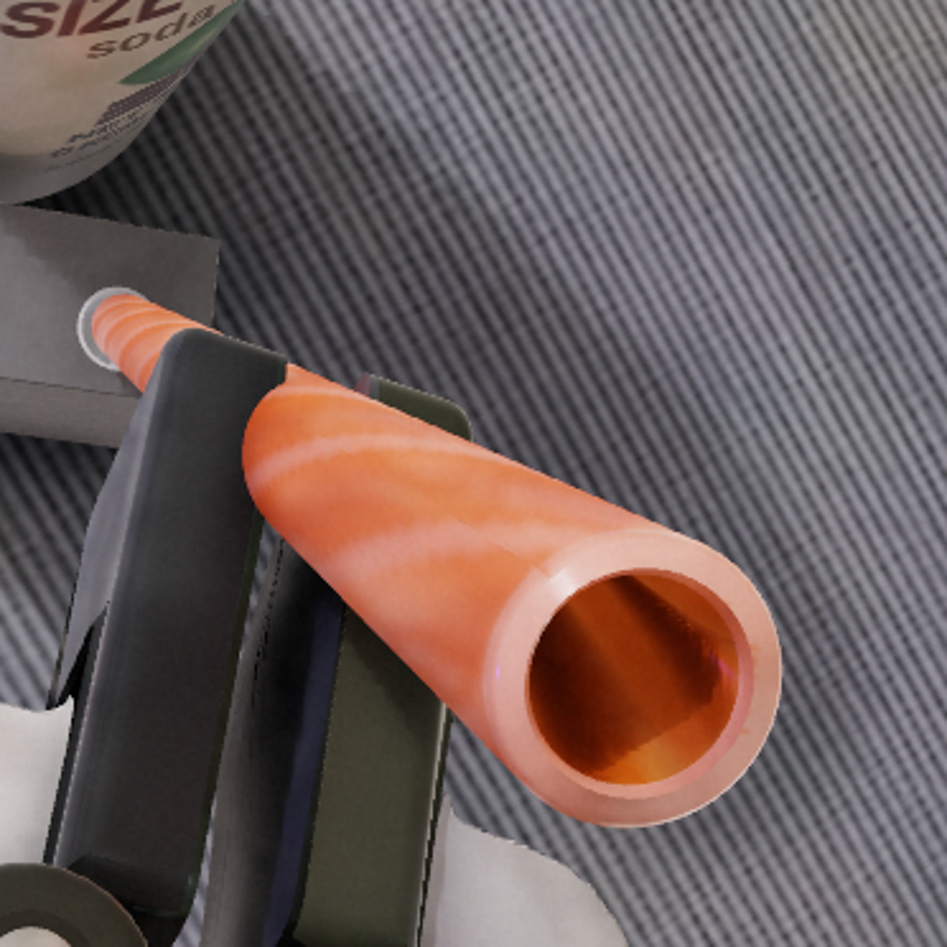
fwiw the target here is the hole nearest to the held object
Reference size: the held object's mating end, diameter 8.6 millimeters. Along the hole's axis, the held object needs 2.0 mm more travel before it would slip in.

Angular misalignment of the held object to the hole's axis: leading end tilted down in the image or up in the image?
Up

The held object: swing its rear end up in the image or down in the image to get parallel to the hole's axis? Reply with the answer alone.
Up

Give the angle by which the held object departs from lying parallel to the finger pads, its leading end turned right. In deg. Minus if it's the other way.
0

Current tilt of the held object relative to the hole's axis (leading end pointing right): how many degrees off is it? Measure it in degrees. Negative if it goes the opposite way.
+9
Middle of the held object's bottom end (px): (123, 326)
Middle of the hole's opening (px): (119, 328)
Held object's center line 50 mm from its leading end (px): (153, 346)
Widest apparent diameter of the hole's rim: 77 px
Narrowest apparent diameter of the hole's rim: 73 px
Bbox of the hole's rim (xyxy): [81, 291, 156, 366]
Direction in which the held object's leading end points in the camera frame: [-0.09, -0.14, 0.99]
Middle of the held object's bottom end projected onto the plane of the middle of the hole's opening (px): (120, 329)
